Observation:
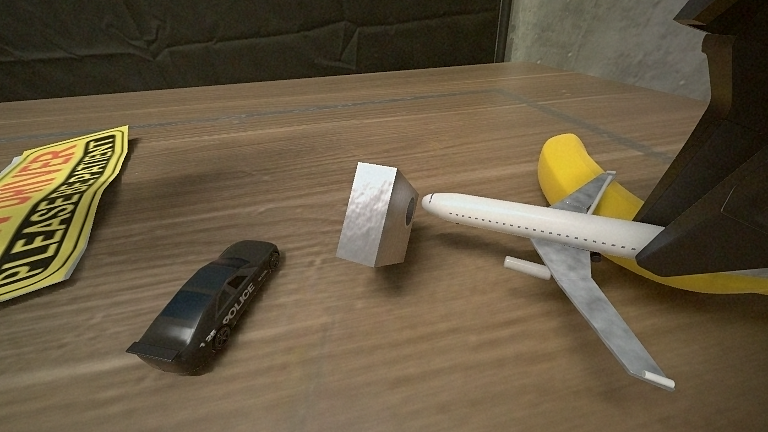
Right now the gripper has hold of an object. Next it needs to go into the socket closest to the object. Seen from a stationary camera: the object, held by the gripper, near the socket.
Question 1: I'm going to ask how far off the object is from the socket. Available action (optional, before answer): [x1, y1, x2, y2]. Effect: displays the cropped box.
[370, 140, 500, 270]
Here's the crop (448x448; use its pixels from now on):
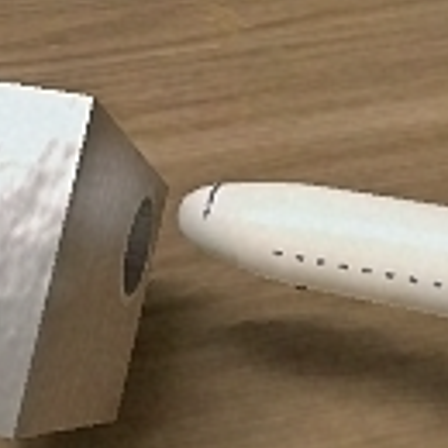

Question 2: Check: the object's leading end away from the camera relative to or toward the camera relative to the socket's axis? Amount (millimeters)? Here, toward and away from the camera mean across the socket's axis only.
Can't tell exactly from this view: probably between 2.0 mm away and 13.0 mm away. I'd look again from closer, or from another side.

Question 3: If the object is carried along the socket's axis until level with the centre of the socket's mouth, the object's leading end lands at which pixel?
(155, 207)

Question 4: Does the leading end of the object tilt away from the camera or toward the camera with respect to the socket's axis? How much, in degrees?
6° away

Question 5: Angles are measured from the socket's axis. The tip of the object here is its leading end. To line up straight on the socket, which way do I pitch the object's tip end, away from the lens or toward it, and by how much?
Toward the lens, 6°

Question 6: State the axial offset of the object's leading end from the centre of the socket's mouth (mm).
3.6

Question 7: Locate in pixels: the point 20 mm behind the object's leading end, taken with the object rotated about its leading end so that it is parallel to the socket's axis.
(301, 235)

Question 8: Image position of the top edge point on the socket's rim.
(148, 196)

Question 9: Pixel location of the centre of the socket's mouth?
(138, 246)

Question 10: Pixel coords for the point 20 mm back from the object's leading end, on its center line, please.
(300, 235)

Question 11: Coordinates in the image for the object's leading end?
(176, 211)
